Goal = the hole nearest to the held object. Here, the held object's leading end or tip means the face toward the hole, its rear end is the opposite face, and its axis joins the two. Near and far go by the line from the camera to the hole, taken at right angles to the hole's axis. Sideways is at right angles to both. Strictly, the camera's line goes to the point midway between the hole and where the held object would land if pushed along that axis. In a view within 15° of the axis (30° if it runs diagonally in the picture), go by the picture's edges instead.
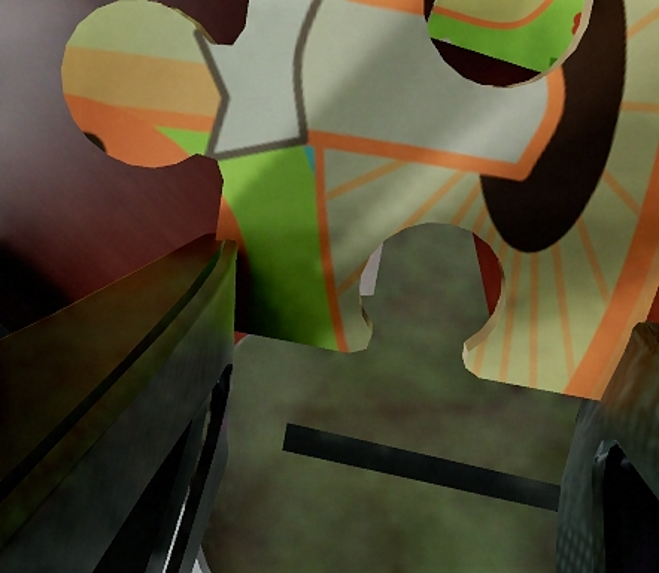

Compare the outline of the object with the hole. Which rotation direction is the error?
Clockwise

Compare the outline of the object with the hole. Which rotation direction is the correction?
Counterclockwise
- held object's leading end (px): (413, 359)
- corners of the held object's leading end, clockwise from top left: (209, 315), (606, 391), (614, 403), (203, 325)
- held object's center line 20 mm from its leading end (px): (465, 158)
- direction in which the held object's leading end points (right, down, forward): [-0.21, 0.92, 0.32]
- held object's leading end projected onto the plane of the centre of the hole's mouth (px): (338, 498)
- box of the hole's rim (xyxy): [282, 422, 582, 517]

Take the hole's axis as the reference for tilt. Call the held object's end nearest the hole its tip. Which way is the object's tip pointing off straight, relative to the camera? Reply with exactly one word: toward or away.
toward
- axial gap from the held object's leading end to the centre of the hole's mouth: 27.1 mm

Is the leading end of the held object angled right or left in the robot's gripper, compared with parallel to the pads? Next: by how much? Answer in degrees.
0.0 deg

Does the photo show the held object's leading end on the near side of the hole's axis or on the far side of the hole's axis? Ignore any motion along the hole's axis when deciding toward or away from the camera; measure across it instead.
near side

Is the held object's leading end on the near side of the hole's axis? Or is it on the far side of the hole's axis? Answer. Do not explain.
near side
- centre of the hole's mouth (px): (438, 471)
